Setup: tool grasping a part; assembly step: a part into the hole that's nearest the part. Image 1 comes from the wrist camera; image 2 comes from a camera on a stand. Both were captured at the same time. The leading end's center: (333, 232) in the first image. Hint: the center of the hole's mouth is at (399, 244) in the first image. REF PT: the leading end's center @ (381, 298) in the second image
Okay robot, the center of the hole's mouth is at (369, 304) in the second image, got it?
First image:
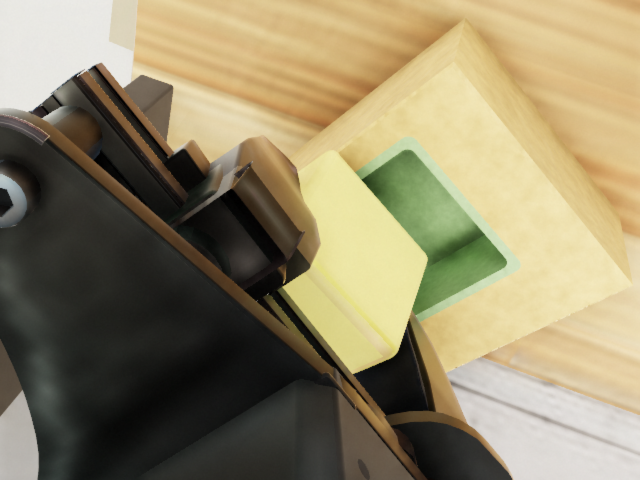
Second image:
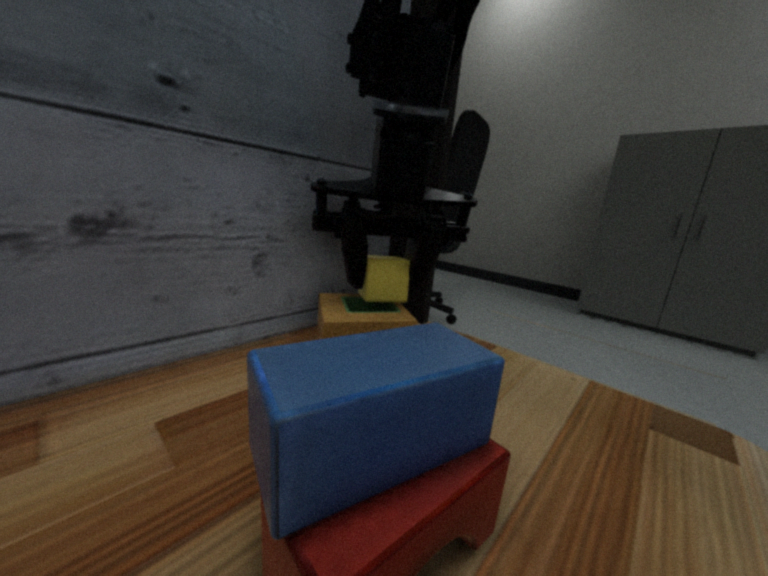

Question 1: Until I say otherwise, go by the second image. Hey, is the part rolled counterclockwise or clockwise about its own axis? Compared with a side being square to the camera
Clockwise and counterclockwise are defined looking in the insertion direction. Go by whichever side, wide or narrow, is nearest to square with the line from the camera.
counterclockwise
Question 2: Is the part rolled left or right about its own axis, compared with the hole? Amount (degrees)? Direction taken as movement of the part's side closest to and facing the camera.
left, 1 degree
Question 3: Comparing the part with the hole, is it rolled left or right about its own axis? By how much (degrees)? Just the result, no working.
left, 1 degree
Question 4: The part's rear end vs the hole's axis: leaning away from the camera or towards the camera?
away
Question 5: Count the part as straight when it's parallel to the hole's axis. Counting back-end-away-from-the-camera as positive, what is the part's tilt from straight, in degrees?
5 degrees
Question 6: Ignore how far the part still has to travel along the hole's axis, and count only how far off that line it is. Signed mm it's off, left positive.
-8 mm
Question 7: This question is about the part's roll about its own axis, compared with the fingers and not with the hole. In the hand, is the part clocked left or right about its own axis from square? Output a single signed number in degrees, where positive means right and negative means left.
6
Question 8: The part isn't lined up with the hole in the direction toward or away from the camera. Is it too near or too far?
Too far
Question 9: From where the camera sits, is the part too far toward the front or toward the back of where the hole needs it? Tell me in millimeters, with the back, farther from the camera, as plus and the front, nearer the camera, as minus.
+11 mm
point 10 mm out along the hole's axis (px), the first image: (392, 272)
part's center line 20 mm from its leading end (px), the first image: (301, 292)
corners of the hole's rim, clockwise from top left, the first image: (295, 226), (409, 146), (510, 264), (392, 327)
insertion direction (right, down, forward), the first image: [0.25, -0.53, 0.81]
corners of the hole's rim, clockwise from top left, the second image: (343, 297), (386, 297), (398, 311), (349, 311)
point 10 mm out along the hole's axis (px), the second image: (370, 290)
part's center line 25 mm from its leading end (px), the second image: (384, 264)
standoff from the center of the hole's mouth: 0.2 cm
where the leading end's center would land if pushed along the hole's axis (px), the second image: (381, 300)
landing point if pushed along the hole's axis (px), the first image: (334, 229)
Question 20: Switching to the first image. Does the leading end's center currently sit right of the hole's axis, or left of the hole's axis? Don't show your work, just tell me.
left
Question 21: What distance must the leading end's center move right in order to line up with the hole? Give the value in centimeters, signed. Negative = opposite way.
1.4
